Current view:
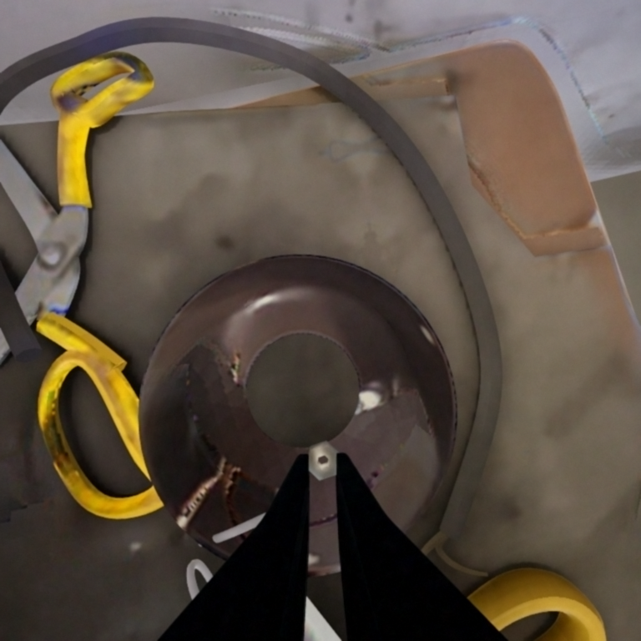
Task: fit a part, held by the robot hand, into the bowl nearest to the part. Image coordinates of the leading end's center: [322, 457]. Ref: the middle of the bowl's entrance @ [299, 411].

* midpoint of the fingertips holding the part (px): [322, 469]
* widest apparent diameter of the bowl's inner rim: 319 px
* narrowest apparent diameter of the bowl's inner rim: 312 px
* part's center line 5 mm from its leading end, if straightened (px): [323, 463]
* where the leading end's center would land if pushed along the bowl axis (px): [322, 455]
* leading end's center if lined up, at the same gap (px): [299, 412]
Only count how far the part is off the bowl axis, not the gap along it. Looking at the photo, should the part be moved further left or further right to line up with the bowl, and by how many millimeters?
Further left, 7.6 mm
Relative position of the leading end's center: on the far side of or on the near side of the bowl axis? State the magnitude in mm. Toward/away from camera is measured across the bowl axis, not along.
far side, 14.1 mm
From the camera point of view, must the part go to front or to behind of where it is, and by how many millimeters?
To front, 14.1 mm
